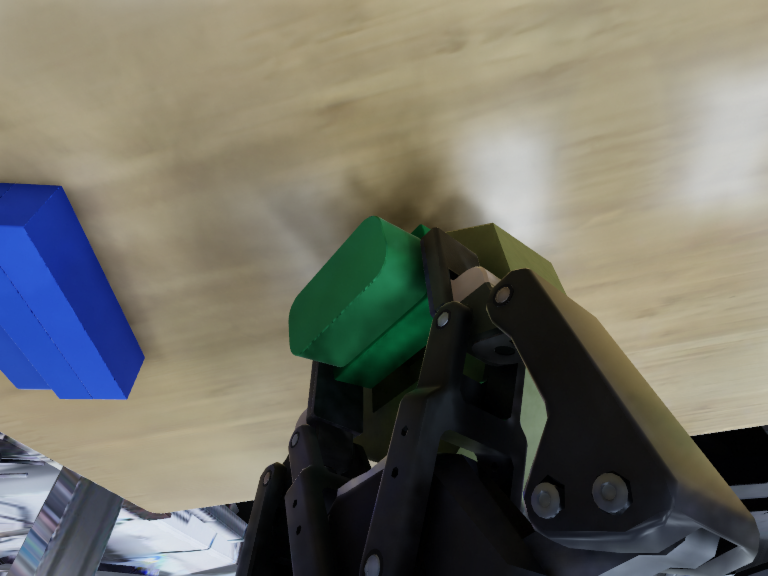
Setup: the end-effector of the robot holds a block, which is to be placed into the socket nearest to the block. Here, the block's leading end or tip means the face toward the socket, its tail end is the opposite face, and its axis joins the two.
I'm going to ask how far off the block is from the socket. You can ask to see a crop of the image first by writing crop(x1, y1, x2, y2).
crop(240, 170, 530, 460)
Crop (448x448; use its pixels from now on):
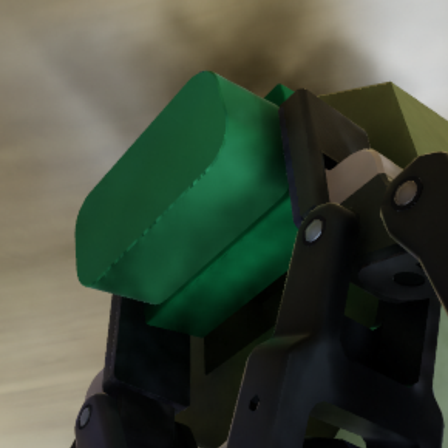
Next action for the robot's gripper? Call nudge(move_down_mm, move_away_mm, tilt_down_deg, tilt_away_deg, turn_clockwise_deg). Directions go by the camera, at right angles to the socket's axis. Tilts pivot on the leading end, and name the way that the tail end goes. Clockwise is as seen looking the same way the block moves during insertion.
nudge(7.4, -4.1, -4, 8, 2)
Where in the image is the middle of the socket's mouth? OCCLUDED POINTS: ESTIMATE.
(276, 266)
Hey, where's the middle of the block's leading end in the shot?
(264, 228)
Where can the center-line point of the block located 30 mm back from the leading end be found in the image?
(173, 194)
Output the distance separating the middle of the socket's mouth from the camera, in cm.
17.8 cm
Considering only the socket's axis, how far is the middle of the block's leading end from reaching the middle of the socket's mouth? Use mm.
5.5 mm
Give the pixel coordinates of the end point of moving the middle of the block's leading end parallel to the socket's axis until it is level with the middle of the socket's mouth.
(280, 236)
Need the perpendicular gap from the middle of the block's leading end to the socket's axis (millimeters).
8.5 mm
